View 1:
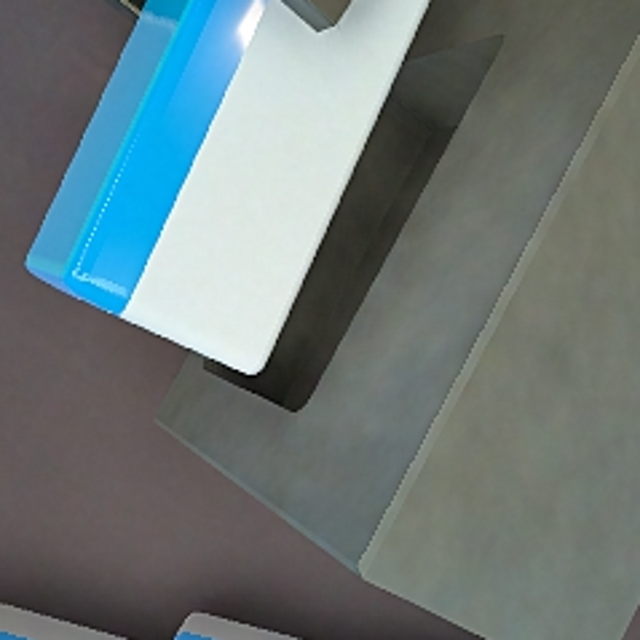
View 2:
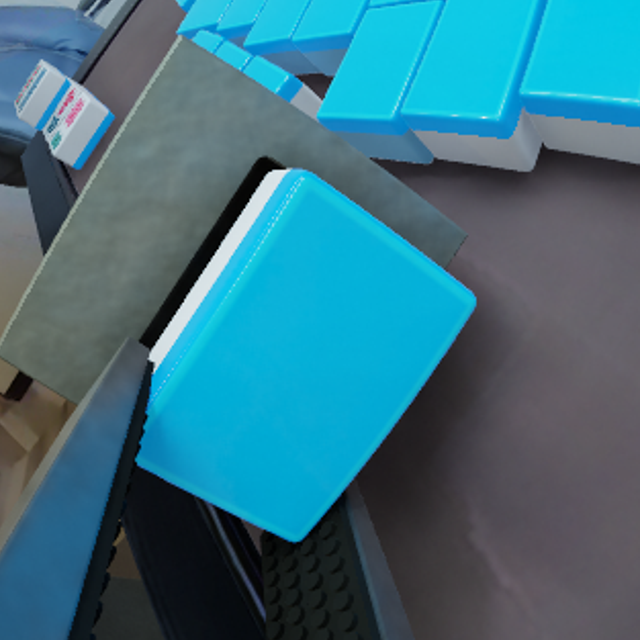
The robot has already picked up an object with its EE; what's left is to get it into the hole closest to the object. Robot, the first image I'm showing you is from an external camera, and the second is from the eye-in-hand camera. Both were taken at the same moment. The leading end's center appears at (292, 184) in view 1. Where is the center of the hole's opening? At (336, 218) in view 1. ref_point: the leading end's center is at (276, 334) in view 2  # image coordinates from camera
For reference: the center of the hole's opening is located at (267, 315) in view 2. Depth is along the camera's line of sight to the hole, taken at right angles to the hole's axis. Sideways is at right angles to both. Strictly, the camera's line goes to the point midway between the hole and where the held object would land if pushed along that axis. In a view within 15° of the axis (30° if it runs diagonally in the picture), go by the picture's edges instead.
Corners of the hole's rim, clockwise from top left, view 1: (363, 74), (510, 30), (300, 416), (199, 367)
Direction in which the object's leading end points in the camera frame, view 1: [0.82, 0.39, 0.42]
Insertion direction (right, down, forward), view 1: [0.77, 0.47, 0.43]
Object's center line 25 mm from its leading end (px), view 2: (305, 381)
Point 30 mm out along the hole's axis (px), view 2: (287, 376)
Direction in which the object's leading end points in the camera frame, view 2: [-0.03, -0.16, 0.99]
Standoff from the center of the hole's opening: 7 mm
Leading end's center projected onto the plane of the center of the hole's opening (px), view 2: (271, 322)
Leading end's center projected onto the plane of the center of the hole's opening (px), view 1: (334, 213)
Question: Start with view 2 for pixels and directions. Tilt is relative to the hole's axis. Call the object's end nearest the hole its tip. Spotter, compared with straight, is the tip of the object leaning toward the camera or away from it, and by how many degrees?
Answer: Away from the camera, 2°
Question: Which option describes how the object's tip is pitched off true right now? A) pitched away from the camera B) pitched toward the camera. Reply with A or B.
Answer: A
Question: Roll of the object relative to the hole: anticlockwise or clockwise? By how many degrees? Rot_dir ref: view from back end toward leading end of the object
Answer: 0 deg
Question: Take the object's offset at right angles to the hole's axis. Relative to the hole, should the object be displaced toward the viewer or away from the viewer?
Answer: Toward the viewer
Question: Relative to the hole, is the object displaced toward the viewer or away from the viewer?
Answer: Away from the viewer
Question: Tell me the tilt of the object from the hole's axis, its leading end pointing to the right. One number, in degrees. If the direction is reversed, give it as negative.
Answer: -5
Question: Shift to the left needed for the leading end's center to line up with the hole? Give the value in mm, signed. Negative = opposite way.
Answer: 0
